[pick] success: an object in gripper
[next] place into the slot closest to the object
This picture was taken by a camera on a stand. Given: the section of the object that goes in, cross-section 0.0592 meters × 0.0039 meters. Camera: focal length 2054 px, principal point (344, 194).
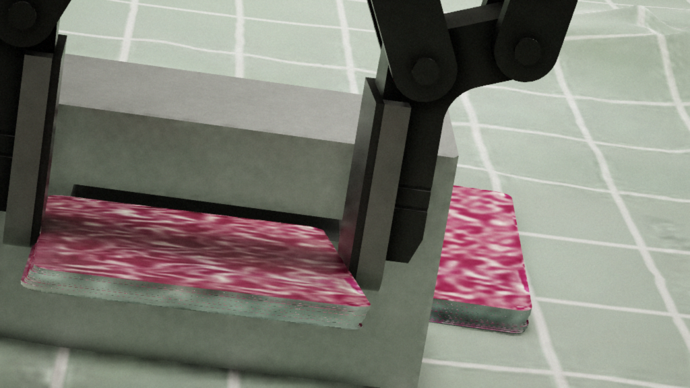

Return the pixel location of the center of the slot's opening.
(207, 213)
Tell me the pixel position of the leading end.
(186, 219)
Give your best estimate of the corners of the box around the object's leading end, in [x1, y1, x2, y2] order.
[54, 194, 314, 244]
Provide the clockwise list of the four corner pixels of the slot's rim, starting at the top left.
(71, 183), (345, 220), (341, 242), (69, 206)
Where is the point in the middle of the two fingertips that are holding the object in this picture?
(193, 242)
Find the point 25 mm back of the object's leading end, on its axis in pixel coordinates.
(189, 239)
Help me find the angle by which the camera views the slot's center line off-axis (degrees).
21
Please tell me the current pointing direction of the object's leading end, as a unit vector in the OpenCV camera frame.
[-0.10, -0.14, 0.98]
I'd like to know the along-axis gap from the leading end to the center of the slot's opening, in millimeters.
15.7
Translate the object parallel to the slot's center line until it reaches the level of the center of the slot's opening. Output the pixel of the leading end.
(190, 194)
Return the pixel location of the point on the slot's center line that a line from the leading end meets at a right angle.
(204, 239)
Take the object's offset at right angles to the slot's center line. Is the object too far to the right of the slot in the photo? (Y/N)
N
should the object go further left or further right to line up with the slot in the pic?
further right
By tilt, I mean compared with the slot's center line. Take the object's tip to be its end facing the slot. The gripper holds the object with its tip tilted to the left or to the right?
The tip is tilted to the left.
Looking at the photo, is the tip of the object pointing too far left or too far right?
It's pointing too far left.
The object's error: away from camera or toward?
Toward the camera.
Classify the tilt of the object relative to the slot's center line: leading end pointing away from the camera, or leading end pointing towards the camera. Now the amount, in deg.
12° away
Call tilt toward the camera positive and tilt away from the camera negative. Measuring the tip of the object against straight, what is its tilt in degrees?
-12°
